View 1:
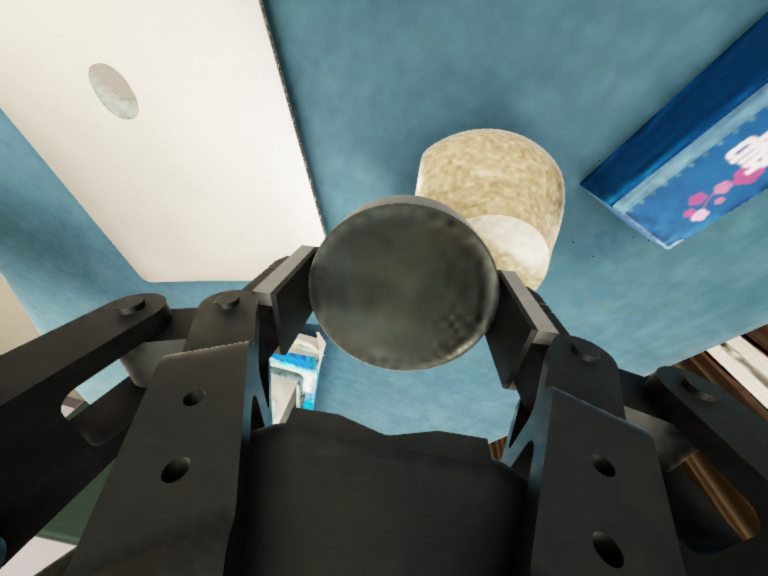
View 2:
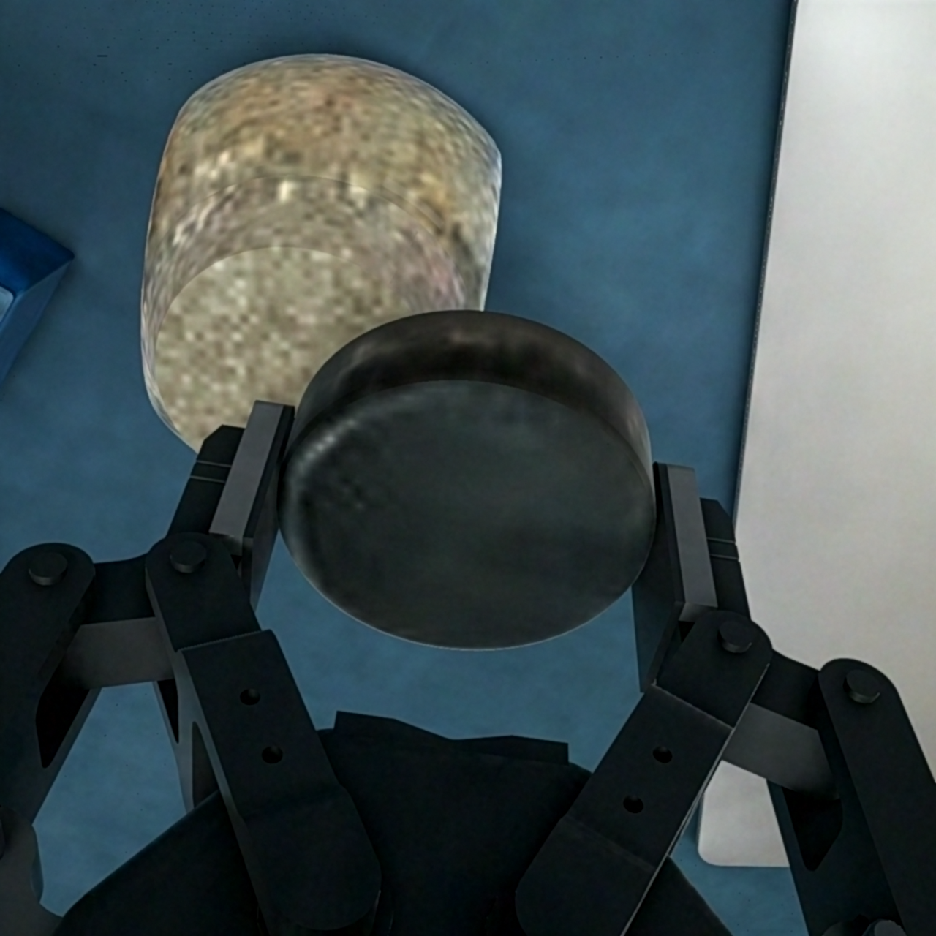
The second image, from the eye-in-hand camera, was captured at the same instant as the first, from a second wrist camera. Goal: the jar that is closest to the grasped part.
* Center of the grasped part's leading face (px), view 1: (402, 279)
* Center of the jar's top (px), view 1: (481, 272)
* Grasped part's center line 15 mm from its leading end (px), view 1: (400, 297)
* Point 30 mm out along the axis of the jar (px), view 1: (494, 318)
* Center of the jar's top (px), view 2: (295, 380)
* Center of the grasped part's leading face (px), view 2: (470, 458)
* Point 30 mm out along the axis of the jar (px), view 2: (269, 459)
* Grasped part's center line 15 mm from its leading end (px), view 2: (465, 514)
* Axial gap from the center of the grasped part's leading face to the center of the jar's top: 16 mm
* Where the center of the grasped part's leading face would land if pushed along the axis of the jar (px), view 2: (471, 415)
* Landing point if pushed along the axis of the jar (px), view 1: (405, 258)

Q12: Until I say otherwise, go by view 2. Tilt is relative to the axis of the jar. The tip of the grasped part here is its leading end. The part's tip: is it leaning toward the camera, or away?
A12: toward

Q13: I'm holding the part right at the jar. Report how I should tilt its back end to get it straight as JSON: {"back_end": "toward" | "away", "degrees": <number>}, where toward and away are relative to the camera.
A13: {"back_end": "toward", "degrees": 10}

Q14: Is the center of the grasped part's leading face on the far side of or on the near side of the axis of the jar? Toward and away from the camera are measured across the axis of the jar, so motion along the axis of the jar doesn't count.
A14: Far side

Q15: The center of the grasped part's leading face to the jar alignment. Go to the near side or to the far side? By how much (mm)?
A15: Near side, 1 mm
